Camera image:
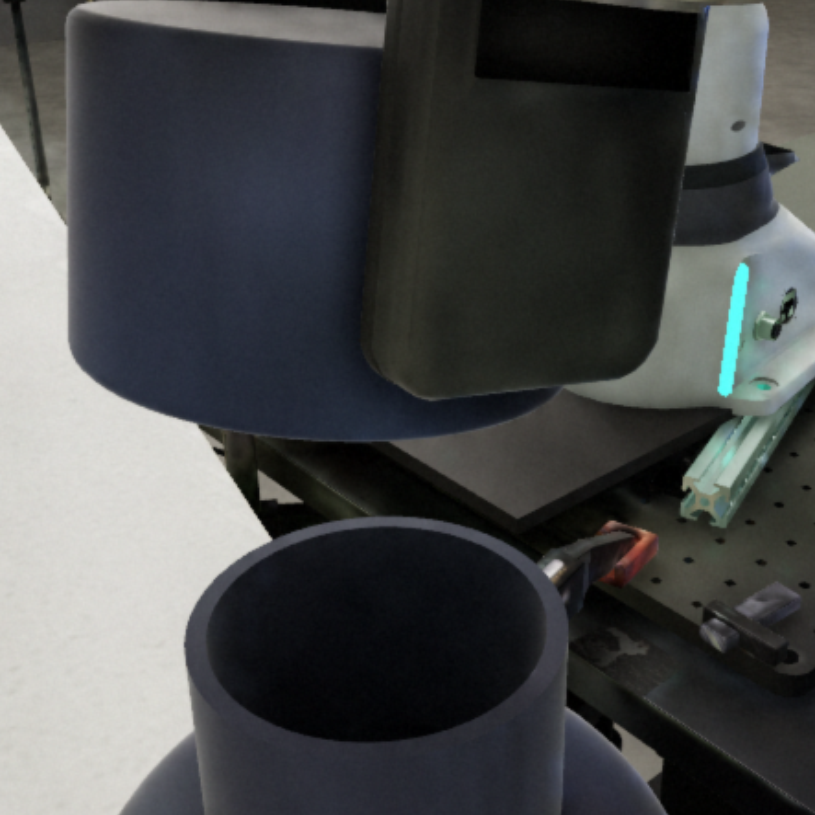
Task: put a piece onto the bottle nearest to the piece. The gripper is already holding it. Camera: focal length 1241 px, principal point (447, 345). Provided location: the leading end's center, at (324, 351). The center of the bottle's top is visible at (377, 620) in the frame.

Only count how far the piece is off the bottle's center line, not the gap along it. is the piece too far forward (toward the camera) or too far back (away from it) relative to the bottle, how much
too far back, 0.8 mm
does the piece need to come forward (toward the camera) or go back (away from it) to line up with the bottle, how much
forward, 0.8 mm
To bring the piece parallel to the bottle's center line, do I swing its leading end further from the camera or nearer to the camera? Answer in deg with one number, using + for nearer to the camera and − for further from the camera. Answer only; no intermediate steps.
-7
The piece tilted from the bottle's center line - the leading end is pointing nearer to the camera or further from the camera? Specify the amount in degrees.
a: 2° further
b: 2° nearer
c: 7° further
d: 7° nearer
d
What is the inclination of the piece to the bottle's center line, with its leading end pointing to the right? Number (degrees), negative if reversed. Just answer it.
-6
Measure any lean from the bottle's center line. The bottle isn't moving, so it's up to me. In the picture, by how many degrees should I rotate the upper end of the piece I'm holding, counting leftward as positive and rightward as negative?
6°
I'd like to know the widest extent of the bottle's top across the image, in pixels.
386 px
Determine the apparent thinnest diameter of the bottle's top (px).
242 px
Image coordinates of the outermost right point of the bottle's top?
(567, 607)
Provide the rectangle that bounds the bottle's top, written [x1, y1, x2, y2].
[184, 515, 569, 759]
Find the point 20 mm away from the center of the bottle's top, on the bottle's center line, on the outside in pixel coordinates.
(369, 438)
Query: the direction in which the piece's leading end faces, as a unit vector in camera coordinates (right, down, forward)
[-0.09, 0.95, 0.31]
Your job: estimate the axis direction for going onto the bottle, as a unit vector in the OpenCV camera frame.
[0.01, 0.90, 0.43]
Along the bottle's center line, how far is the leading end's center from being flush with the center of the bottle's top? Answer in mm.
28.4 mm
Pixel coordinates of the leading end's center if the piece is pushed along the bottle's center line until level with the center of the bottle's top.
(340, 618)
